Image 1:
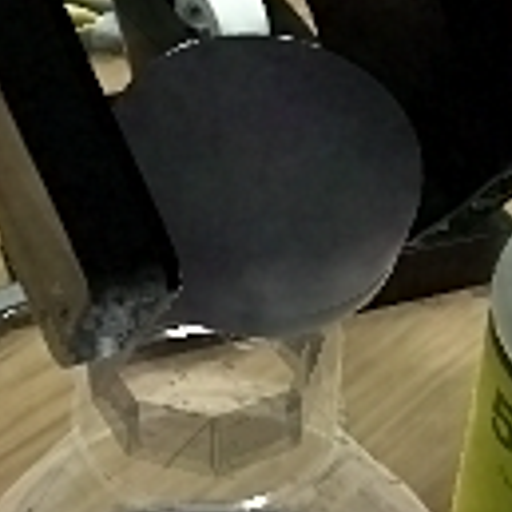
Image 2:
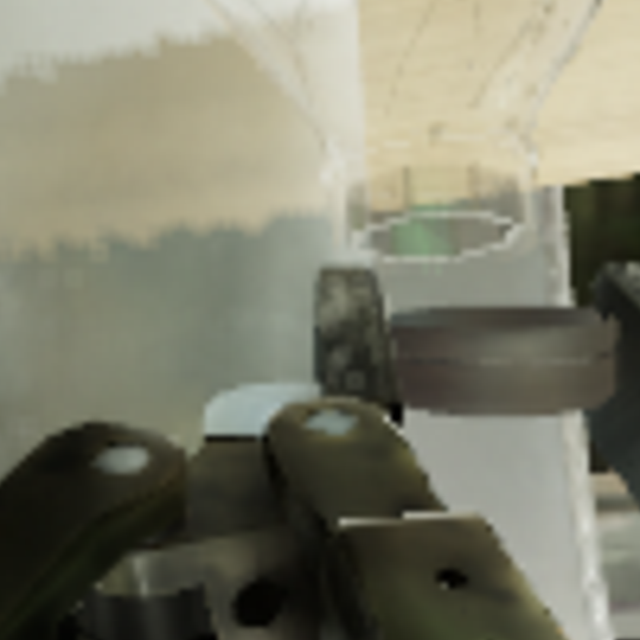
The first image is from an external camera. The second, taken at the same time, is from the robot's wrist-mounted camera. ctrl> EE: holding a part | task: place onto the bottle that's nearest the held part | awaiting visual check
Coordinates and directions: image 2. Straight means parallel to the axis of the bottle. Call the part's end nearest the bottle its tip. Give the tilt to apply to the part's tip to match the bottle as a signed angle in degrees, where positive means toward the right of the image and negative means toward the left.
-4°

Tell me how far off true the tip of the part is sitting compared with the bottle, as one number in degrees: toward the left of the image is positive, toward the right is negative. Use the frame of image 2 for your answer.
-4°

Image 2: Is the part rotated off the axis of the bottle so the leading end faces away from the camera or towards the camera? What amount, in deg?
Towards, 19°

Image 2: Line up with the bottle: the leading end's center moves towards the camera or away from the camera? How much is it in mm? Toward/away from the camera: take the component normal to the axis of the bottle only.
Away, 2.3 mm

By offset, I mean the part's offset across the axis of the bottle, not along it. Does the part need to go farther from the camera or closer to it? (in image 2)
Farther from the camera, by 2.3 mm.

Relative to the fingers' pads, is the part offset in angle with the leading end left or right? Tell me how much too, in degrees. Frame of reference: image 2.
Left, 1°

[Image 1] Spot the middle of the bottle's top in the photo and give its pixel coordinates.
(205,344)

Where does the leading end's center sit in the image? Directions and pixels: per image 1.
(247,211)

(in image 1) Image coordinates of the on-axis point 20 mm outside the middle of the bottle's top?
(203,153)

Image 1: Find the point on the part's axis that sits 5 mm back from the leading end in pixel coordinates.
(257,175)

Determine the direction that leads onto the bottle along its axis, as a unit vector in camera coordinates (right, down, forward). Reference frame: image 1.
[0.07, 0.77, 0.63]

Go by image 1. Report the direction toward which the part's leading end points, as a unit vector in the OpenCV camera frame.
[-0.04, 0.53, 0.85]

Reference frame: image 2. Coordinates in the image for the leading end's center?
(496,316)

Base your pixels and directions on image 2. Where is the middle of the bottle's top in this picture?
(434,238)

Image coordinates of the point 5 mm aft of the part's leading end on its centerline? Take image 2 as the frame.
(496,360)

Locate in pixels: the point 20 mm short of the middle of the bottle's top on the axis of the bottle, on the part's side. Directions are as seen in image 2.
(447,406)

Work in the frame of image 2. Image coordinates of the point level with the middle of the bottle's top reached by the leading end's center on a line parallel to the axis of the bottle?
(488,228)

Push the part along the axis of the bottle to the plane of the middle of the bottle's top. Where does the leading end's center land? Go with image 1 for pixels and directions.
(245,304)

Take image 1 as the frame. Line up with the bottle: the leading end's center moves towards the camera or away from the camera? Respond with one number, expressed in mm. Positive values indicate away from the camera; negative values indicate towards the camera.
-5.7
